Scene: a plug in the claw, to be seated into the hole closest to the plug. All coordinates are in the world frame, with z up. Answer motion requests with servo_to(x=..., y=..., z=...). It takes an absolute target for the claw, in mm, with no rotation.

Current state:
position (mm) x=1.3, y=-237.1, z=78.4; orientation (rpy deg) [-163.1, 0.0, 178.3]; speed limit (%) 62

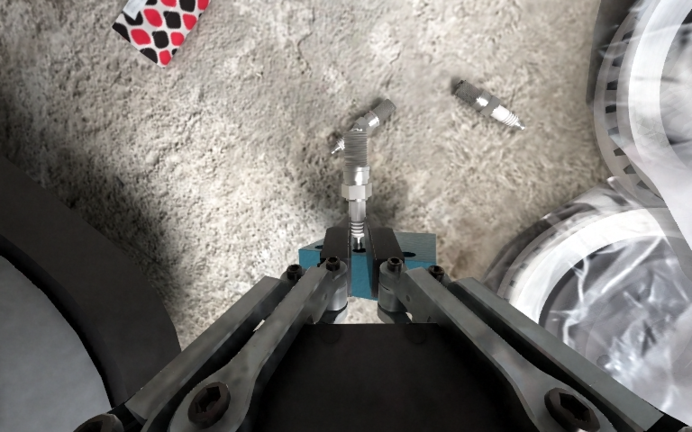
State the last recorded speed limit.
62%
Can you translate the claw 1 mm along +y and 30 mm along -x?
servo_to(x=-28.7, y=-236.1, z=78.4)
